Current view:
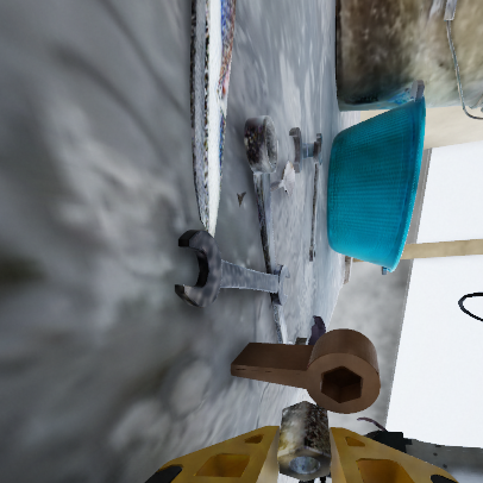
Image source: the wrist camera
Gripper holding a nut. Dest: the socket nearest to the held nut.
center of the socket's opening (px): (341, 385)
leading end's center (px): (304, 418)
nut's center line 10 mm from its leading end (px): (304, 441)
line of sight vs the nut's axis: 51°
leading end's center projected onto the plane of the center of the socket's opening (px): (312, 388)
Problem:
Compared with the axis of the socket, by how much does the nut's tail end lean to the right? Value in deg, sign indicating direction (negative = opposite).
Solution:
11
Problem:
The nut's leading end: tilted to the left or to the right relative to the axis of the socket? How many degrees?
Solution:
11° left
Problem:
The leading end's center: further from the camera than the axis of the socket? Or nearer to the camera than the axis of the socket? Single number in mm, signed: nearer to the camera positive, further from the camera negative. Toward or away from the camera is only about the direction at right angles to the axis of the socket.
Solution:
-4.9
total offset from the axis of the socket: 13.3 mm
